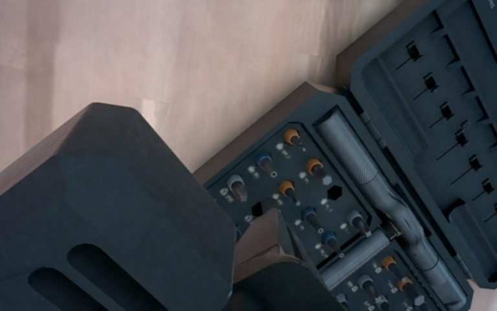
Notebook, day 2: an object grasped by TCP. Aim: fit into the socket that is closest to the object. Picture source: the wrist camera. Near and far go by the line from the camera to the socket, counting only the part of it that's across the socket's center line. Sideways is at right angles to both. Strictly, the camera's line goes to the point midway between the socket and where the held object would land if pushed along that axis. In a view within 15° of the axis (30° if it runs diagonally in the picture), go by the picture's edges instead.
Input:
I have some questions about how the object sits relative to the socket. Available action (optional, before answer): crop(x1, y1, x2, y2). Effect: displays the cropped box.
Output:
crop(220, 140, 320, 240)
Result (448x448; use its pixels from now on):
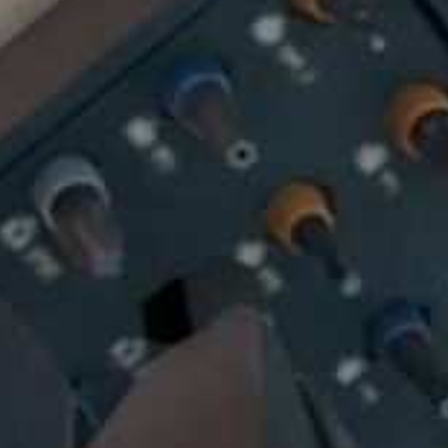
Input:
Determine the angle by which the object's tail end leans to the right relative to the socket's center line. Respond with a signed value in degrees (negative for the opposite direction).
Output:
-6.6
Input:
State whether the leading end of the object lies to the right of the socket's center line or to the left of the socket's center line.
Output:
Right
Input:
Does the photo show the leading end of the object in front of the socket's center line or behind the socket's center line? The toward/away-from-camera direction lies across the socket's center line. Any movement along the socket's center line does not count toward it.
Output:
In front
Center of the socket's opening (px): (179, 312)
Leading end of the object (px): (218, 284)
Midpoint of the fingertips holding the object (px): (216, 386)
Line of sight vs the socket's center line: 33.0°
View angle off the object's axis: 32.6°
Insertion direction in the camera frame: [-0.26, -0.38, 0.89]
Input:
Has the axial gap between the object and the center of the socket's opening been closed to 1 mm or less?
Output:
No
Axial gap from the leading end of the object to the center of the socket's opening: 10.8 mm
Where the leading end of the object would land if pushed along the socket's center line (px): (185, 232)
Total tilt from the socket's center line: 6.6°
